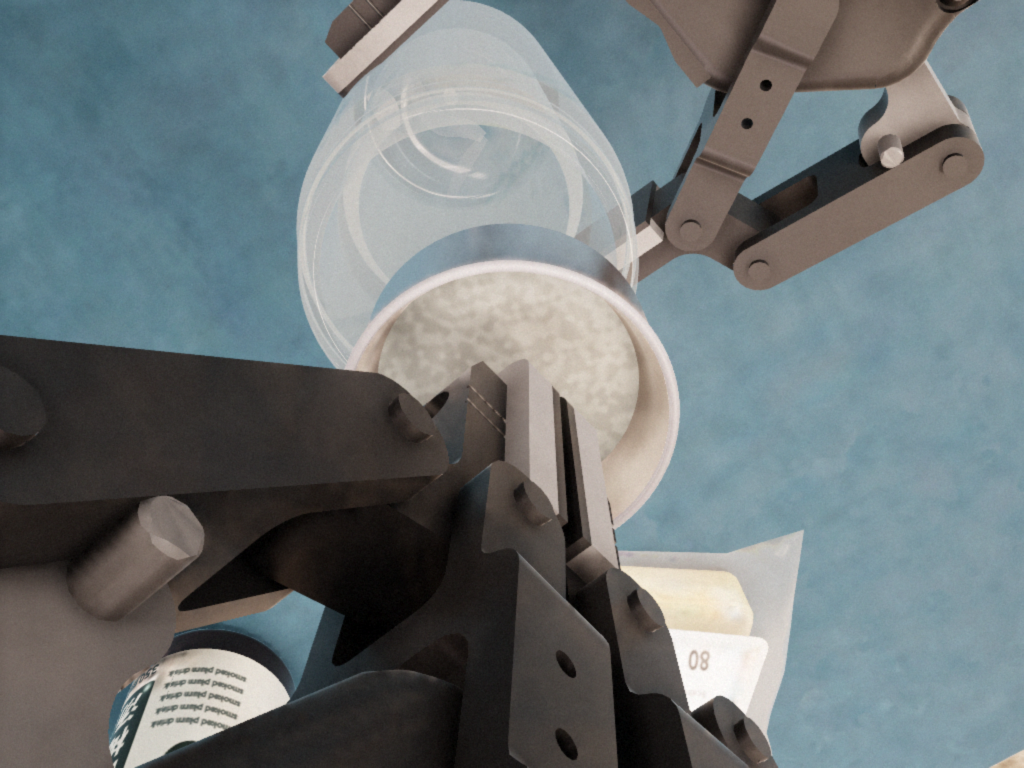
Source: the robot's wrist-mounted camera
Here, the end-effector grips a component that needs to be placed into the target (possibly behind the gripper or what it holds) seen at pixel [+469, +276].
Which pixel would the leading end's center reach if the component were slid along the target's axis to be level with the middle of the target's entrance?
x=500, y=318

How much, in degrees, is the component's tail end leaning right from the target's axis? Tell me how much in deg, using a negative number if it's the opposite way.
-4

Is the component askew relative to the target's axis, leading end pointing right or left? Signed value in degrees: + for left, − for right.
-4

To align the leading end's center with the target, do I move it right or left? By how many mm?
4.6 mm left

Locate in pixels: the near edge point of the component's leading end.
x=489, y=224

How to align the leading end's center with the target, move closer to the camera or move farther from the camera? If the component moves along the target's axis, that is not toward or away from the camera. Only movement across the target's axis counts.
Closer

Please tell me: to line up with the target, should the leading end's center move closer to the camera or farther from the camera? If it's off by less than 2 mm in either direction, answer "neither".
Closer

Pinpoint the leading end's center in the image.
x=508, y=360

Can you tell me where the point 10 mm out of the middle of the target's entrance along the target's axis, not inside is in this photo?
x=471, y=294

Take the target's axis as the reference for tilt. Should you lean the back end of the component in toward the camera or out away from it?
toward

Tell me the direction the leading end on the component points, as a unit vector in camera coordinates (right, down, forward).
[-0.01, -0.45, 0.89]
